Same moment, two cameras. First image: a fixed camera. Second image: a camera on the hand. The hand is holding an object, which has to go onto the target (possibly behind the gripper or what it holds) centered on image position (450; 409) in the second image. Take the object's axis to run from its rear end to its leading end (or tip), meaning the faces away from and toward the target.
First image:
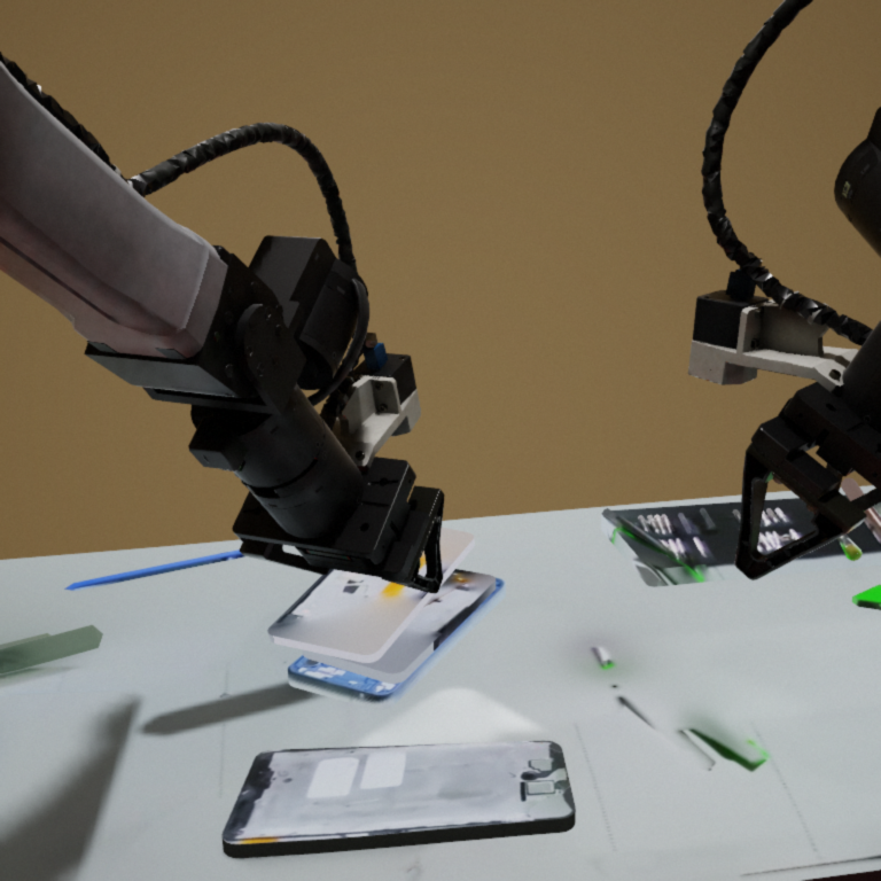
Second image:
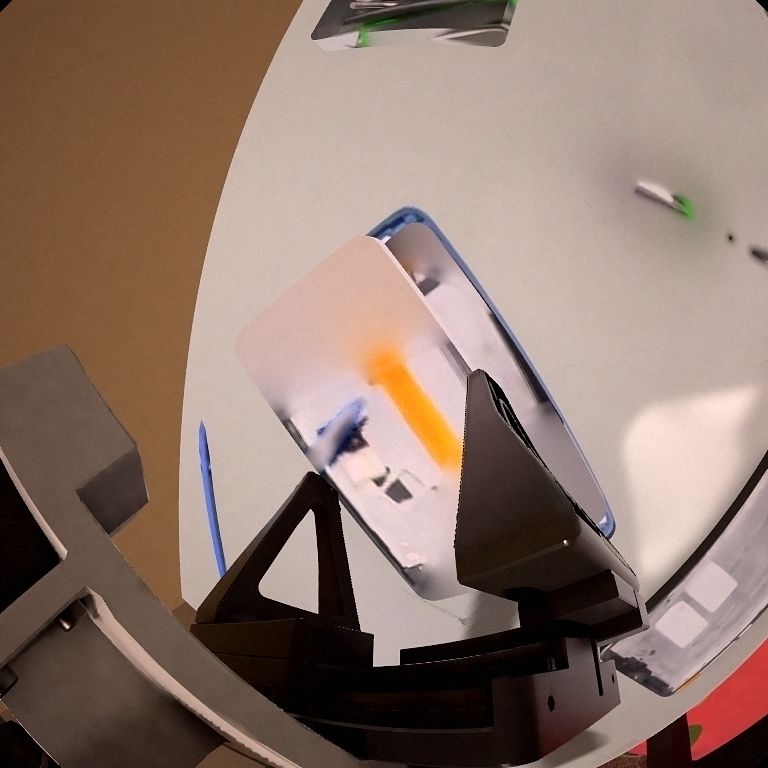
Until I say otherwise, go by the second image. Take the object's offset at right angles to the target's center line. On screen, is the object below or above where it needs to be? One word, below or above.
below

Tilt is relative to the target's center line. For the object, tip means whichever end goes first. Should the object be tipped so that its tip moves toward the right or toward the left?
Its tip should move toward the right.

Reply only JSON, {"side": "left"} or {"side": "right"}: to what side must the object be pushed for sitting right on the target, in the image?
{"side": "right"}

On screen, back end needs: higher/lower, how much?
Higher, 8°

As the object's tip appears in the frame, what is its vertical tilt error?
Tip tilted up

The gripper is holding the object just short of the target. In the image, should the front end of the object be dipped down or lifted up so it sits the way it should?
down
